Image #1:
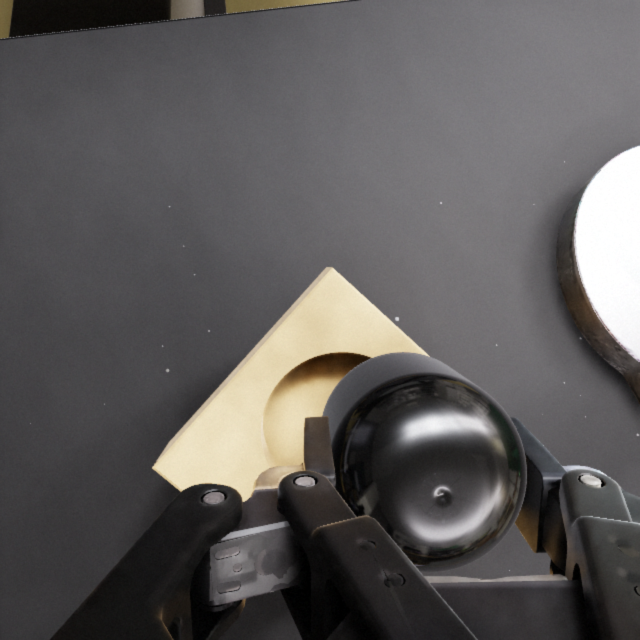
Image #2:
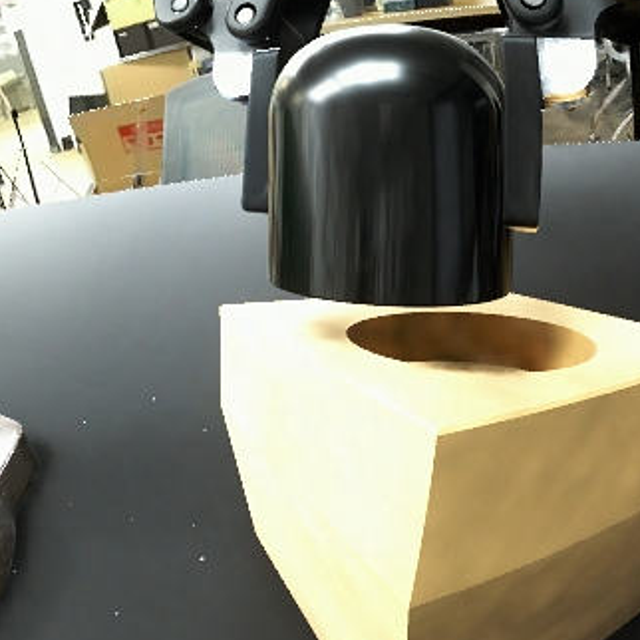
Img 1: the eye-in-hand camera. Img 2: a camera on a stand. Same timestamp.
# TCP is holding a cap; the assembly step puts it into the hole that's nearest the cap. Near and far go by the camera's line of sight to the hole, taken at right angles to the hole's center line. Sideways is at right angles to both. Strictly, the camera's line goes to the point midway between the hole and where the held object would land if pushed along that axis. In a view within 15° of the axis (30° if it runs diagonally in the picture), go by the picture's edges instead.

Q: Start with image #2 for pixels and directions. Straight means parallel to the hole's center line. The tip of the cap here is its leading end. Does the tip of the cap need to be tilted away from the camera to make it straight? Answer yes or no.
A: no
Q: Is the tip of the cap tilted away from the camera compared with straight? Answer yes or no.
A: yes
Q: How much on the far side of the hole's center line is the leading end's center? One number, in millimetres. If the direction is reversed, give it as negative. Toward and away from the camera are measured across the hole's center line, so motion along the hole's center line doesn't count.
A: 0.9
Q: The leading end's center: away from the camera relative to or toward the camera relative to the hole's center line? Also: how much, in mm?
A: Away, 0.9 mm
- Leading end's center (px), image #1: (401, 432)
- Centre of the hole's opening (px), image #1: (341, 431)
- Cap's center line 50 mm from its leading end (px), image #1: (440, 492)
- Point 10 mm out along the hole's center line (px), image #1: (344, 440)
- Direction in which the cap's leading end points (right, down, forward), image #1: [-0.03, -0.07, 1.00]
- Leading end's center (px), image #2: (389, 280)
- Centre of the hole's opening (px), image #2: (472, 336)
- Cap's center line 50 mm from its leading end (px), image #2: (388, 45)
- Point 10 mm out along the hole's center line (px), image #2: (475, 289)
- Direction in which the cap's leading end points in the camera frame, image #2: [0.02, 0.98, 0.19]
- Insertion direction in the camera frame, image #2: [0.02, 0.99, 0.15]
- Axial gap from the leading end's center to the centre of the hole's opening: 10.9 mm
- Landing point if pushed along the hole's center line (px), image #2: (387, 330)
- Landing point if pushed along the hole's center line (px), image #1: (394, 423)
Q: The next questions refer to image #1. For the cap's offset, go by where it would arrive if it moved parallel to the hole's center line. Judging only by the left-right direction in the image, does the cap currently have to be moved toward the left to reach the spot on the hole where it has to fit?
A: Yes
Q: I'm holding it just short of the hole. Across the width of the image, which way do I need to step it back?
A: To the left.
